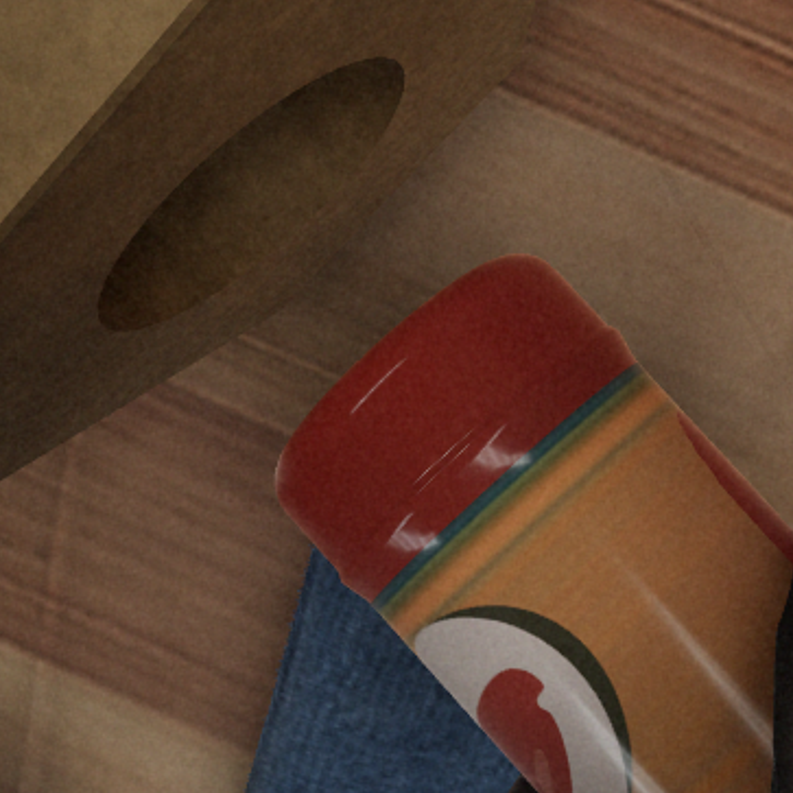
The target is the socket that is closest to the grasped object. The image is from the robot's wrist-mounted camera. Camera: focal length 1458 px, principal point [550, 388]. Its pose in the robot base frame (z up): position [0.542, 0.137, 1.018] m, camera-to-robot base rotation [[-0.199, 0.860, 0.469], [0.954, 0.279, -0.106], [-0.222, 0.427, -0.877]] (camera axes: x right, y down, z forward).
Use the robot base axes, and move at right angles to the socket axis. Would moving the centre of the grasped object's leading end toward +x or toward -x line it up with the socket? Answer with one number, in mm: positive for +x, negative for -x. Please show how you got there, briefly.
Move to the right ≈ 0.4 mm, along [-0.69, 0.52, -0.51]
Move further from the camera ≈ -2.6 mm, along [0.54, -0.09, -0.83]
x: 0.4 × -0.69 + -2.6 × 0.54 = -1.7 mm
Answer: -1.7
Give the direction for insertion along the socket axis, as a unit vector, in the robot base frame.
[-0.48, -0.85, -0.22]
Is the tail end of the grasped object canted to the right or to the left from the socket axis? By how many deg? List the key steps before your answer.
Leading end at [394, 358]
50 mm back along its center line: [758, 759]
If it were straight, that would be at [755, 759]
The difference has a component of 2.6 px to the right
At about 10.91 px/mm, that's 2.6 / 10.91 = 0.2 mm
Its tail end leans asin(0.2 / 50) = 0° that way
Answer: 0 deg
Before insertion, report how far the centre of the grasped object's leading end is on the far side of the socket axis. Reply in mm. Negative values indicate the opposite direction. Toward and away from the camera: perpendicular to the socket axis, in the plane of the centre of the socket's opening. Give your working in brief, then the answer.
Leading end at [394, 358], socket at [257, 199]
Gap along the axis ≈ 19.3 mm
Pushed straight in, it lands at [259, 208]
Its miss has a component of 8.0 px further from the camera
Scale that way ≈ 3.04 px/mm
Offset = 8.0 / 3.04 = 2.6 mm
Answer: 2.6
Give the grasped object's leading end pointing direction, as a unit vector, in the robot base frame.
[-0.46, -0.86, -0.23]
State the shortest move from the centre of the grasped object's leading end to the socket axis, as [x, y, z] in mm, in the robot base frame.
[-1.7, 0.5, 2.0]
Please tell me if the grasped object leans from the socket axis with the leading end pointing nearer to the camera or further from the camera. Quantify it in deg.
further, 1 deg
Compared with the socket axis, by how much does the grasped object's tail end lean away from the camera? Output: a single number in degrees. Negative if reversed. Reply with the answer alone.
-1
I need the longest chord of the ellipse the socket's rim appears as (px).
396 px
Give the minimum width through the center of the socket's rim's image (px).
114 px
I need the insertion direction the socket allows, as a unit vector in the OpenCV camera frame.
[-0.67, -0.74, 0.06]
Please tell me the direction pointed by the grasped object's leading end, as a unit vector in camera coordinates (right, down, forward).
[-0.67, -0.74, 0.07]
